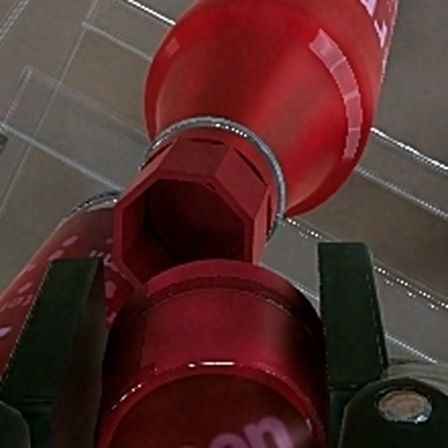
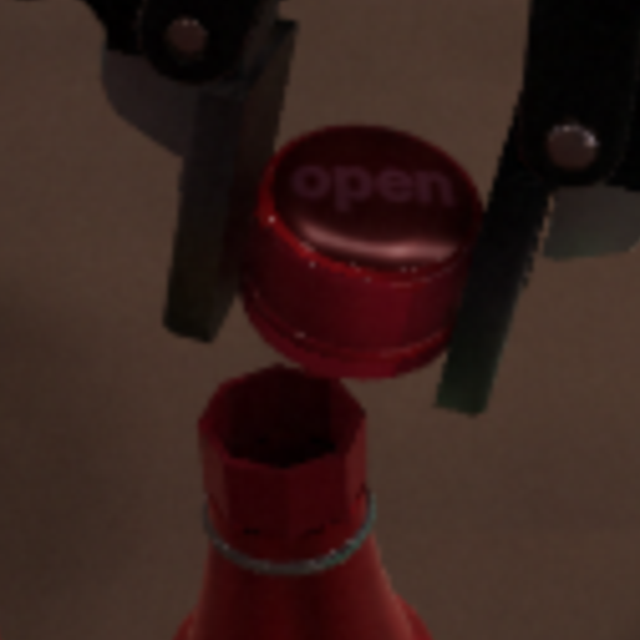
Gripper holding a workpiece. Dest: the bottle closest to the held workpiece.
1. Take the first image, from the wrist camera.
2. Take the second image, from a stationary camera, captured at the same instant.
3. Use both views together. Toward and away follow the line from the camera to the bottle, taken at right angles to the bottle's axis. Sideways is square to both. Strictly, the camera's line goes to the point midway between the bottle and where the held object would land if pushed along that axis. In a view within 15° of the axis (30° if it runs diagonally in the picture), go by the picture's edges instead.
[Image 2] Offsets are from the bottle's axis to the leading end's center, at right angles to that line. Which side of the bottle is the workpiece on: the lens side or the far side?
the lens side
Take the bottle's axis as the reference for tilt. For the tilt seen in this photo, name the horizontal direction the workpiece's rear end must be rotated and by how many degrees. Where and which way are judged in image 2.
Left, 8°
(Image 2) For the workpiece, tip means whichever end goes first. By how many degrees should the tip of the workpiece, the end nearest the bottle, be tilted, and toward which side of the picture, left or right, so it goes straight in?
8° to the right
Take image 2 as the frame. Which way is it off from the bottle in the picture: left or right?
Right
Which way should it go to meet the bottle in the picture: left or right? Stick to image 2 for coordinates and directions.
Left
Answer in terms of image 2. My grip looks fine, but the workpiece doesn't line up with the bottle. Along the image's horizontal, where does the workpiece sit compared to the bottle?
To the right of it.
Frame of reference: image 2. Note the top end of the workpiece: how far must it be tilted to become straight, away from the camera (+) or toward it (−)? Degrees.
11°
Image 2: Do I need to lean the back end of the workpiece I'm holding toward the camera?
No.
